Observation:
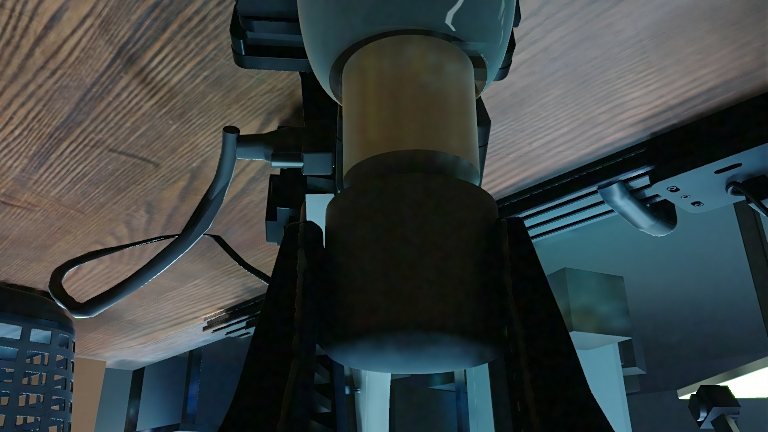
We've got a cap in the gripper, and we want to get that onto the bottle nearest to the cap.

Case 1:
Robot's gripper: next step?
Tilt the cap's back end 3 deg to the far side, pivoting on its leading end. Then slide it straight on.
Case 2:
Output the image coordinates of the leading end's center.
(411, 216)
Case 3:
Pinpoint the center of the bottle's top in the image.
(411, 187)
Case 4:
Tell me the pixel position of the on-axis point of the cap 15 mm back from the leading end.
(413, 292)
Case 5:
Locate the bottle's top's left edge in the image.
(342, 190)
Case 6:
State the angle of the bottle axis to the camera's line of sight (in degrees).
64
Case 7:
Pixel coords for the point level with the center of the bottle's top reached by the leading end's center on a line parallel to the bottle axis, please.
(410, 188)
